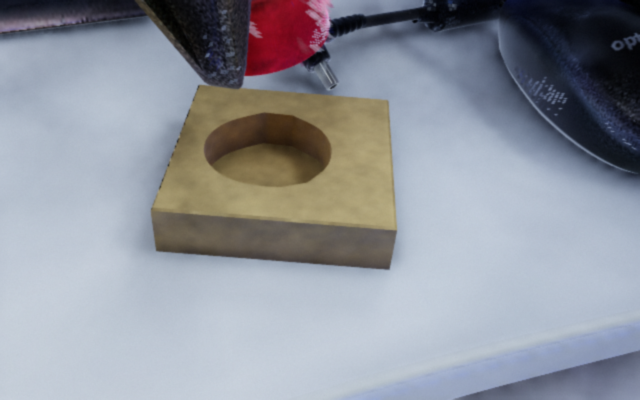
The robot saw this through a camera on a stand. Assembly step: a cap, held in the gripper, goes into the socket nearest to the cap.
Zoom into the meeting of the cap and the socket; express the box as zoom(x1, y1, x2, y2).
zoom(130, 0, 390, 260)
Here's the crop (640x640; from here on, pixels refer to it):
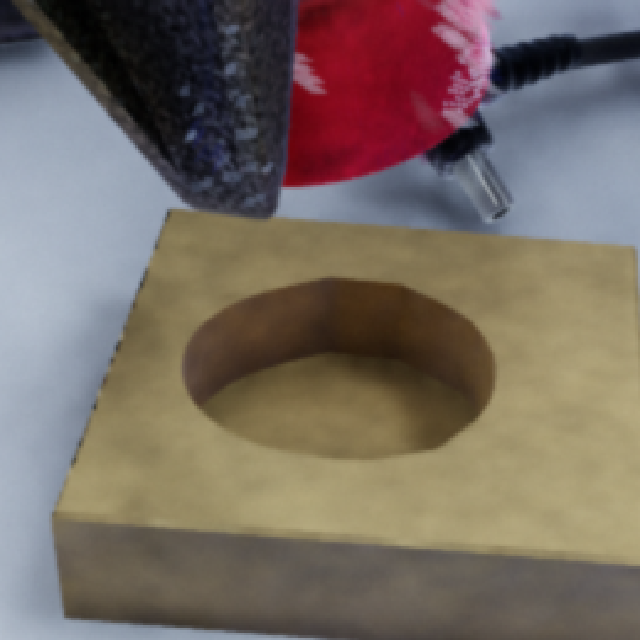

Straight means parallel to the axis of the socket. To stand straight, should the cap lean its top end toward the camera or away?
away

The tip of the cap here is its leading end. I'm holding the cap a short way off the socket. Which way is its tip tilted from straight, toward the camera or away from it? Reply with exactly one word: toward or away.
away

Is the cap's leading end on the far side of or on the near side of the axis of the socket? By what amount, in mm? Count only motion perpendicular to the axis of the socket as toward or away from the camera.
Far side, 0.6 mm

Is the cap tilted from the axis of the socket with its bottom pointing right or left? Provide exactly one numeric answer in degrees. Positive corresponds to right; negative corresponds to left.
13

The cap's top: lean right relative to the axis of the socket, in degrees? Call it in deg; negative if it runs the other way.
-13
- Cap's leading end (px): (348, 104)
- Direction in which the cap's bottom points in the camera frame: [0.16, 0.71, 0.69]

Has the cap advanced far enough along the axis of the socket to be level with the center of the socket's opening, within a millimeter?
No
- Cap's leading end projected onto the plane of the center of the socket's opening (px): (343, 360)
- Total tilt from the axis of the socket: 14°
